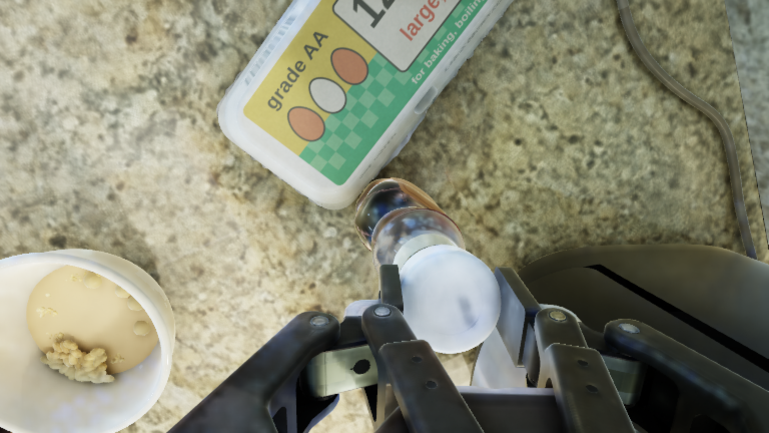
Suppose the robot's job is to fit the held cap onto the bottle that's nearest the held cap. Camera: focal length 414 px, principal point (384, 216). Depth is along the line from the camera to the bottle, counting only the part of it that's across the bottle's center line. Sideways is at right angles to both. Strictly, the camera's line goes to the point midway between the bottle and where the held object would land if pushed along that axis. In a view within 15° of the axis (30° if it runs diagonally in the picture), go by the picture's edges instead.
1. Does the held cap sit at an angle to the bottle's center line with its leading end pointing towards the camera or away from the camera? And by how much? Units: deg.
Away, 16.4 degrees

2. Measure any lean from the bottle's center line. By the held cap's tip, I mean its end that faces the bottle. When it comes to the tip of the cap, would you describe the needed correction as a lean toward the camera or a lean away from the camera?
Toward

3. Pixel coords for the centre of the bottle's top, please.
(436, 282)

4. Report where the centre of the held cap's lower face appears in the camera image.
(443, 293)

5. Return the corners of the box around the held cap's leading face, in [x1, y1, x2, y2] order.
[394, 244, 491, 341]

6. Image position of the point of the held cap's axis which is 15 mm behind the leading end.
(448, 300)

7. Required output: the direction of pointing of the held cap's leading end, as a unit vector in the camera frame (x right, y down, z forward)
[0.00, 0.01, 1.00]

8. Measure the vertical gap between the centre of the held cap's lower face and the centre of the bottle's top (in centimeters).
1.07 cm

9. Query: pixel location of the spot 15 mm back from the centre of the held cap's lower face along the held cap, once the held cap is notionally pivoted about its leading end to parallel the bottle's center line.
(453, 309)

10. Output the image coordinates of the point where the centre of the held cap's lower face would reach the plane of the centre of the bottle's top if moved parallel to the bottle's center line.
(436, 283)
